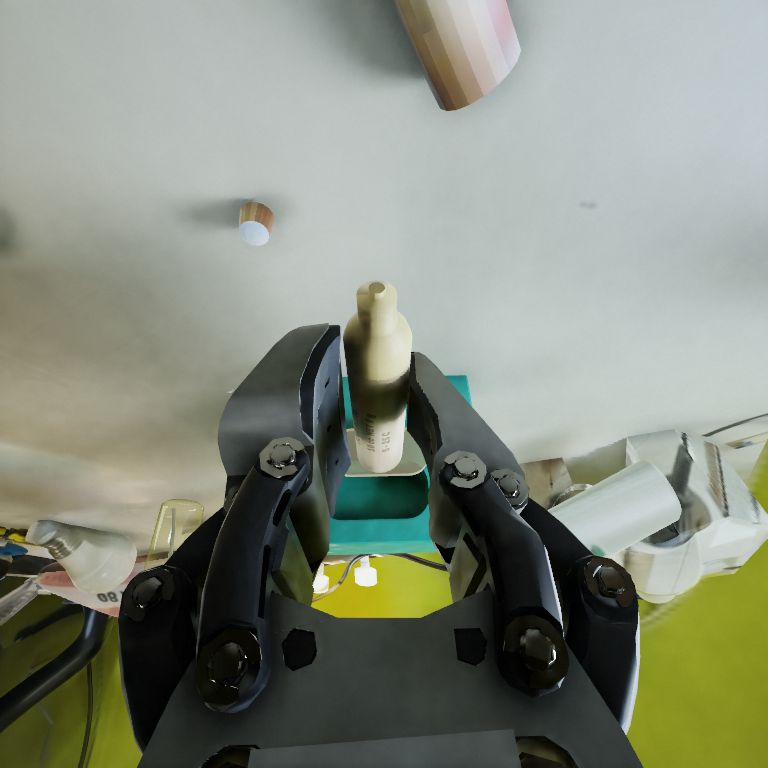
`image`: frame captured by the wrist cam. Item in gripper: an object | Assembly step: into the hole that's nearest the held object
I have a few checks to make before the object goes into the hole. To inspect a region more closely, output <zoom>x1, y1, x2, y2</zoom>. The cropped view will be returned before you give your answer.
<zoom>170, 250, 540, 620</zoom>
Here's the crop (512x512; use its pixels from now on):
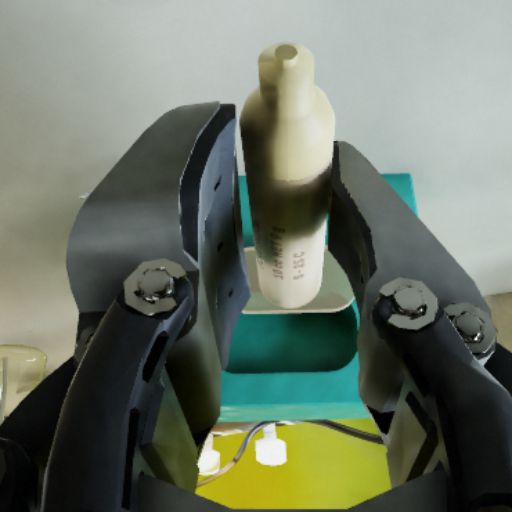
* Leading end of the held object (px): (290, 280)
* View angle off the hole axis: 20°
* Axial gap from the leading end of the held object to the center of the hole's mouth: 0.0010 m

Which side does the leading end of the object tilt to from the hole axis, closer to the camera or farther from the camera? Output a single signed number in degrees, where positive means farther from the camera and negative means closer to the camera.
0
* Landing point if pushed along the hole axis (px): (290, 281)
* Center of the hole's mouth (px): (283, 330)

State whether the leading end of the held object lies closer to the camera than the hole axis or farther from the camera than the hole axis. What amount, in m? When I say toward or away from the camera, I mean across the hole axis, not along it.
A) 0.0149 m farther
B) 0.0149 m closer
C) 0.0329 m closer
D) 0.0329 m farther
A

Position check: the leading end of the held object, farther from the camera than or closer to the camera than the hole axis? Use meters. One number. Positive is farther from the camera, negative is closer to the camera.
0.0149

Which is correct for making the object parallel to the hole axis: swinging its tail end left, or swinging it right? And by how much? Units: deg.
0°
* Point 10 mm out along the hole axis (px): (282, 317)
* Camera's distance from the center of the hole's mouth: 16.3 cm

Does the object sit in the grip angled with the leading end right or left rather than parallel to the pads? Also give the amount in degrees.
0°
